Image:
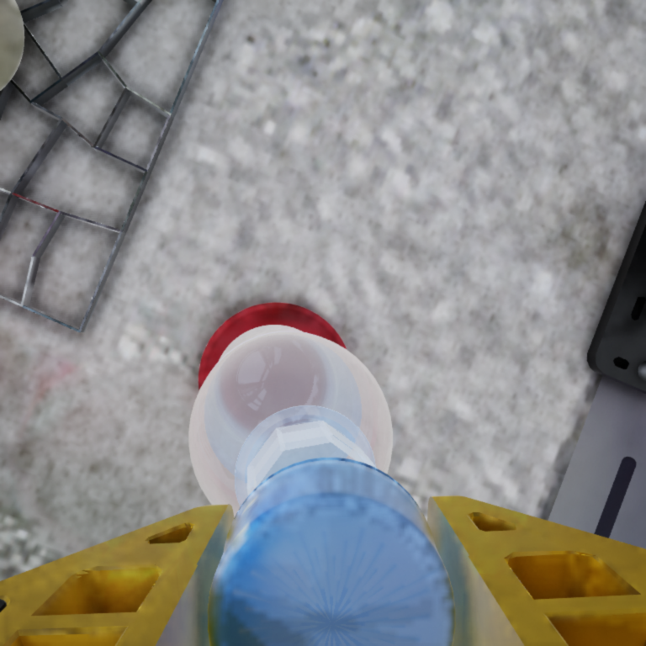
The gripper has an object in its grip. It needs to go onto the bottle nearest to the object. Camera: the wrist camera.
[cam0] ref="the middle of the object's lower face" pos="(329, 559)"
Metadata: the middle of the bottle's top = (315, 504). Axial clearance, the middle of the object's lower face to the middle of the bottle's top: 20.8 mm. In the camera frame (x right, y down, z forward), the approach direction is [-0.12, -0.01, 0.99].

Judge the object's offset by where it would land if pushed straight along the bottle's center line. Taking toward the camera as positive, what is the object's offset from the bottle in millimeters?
-1.7 mm
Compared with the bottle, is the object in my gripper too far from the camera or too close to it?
It's too far from the camera.
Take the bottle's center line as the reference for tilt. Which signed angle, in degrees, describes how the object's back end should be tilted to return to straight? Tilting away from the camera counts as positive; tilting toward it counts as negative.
+2.9°
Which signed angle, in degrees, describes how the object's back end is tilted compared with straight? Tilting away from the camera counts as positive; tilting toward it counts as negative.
-2.9°
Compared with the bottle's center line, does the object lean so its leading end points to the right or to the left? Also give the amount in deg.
Right, 6.5 deg
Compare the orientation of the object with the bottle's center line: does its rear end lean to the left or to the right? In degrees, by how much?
Left, 6.5 deg
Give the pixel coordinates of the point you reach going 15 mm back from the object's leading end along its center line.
(331, 607)
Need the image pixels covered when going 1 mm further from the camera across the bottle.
5.1
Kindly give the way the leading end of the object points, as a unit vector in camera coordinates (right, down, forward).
[0.00, 0.01, 1.00]
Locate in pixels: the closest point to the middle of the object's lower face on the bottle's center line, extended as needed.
(330, 547)
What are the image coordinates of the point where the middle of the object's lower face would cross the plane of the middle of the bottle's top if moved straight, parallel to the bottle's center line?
(314, 513)
